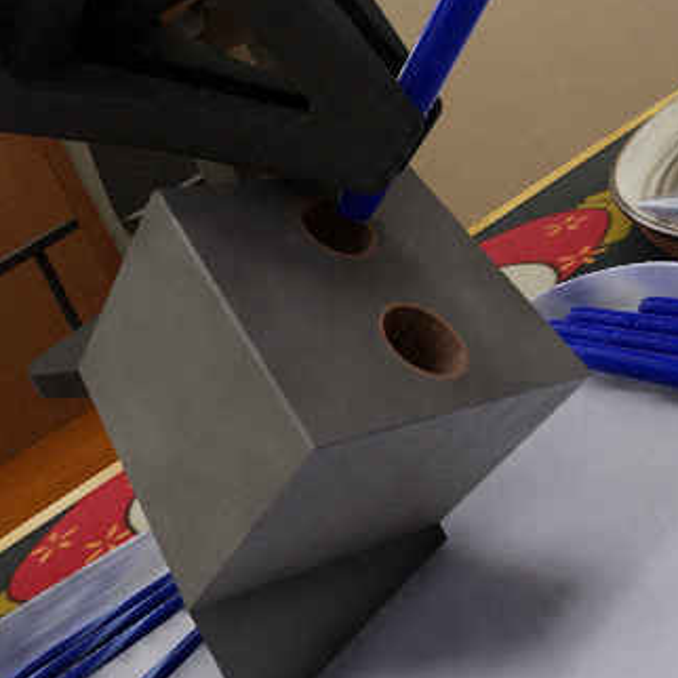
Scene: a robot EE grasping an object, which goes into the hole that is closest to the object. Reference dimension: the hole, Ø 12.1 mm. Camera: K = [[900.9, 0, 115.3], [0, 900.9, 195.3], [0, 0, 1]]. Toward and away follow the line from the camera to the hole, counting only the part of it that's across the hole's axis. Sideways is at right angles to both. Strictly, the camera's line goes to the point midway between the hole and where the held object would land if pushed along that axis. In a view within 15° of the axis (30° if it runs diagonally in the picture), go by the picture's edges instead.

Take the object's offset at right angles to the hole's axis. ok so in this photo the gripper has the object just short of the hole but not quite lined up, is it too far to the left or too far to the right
too far to the right
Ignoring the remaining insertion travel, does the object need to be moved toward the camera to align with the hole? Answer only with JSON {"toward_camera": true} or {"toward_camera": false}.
{"toward_camera": true}
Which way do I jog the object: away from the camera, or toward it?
toward
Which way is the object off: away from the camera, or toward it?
away
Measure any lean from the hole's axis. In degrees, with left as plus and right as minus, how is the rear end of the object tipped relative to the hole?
+4°
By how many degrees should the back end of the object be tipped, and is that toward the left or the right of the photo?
4°, toward the right.
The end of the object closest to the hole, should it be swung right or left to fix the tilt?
It should be swung left.
